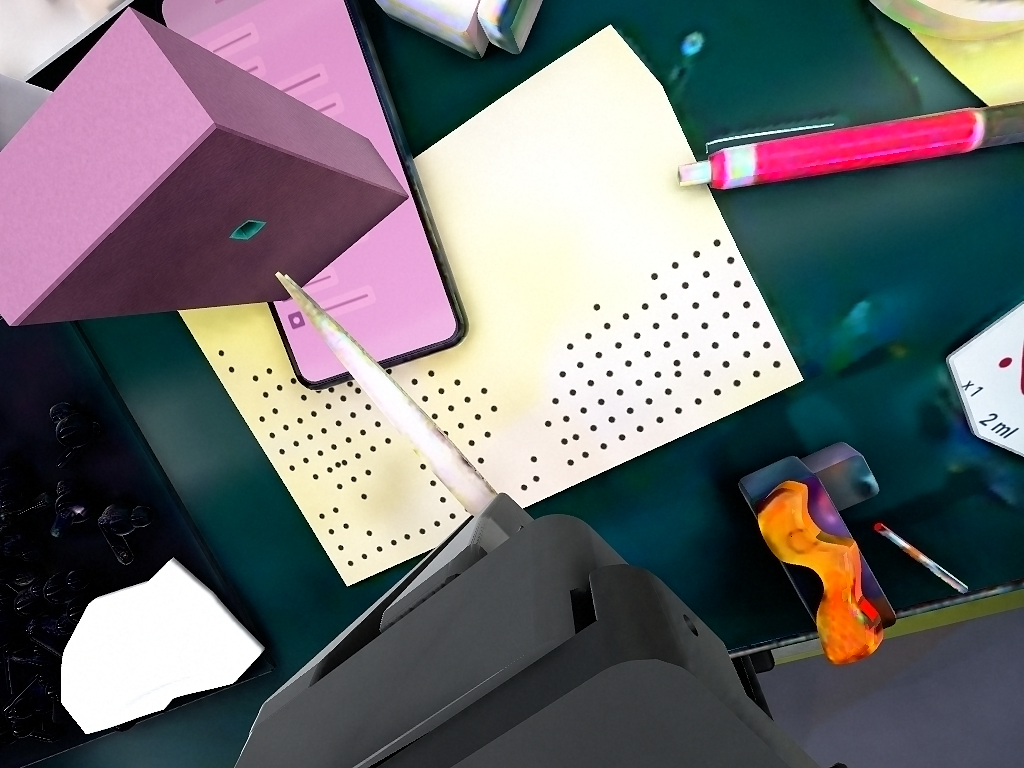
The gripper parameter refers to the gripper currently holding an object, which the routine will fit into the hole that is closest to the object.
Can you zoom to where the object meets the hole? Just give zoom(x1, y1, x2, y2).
zoom(170, 180, 390, 400)
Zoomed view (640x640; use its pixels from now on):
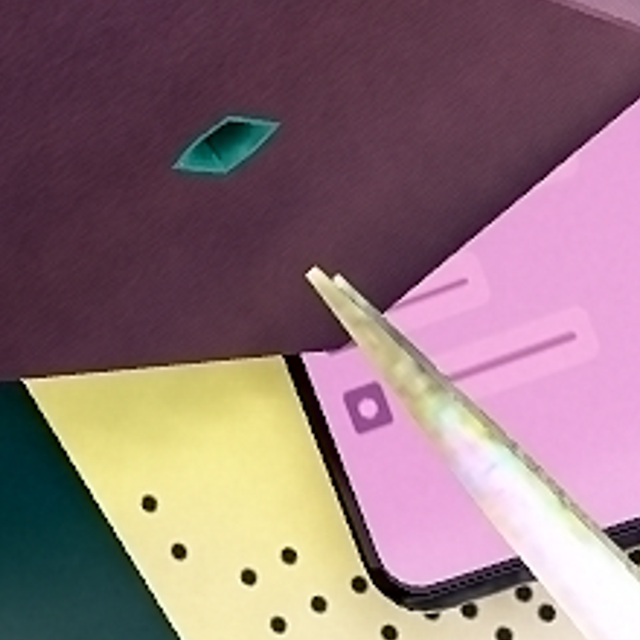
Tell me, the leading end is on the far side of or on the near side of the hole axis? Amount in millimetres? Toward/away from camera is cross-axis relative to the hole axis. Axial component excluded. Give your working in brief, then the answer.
Leading end at [322, 273], hole at [226, 145]
Gap along the axis ≈ 12.4 mm
Pushed straight in, it lands at [243, 167]
Its miss has a component of 27.5 px to the far side
Scale that way ≈ 4.35 px/mm
Offset = 27.5 / 4.35 = 6.3 mm
=> 6.3 mm to the far side
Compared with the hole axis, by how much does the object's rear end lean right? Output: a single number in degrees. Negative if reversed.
5
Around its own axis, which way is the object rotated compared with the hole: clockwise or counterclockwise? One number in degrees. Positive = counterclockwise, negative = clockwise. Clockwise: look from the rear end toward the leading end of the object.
-12
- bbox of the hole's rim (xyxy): [180, 120, 272, 169]
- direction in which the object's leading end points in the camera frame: [-0.65, -0.76, -0.06]
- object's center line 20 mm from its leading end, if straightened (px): [447, 443]
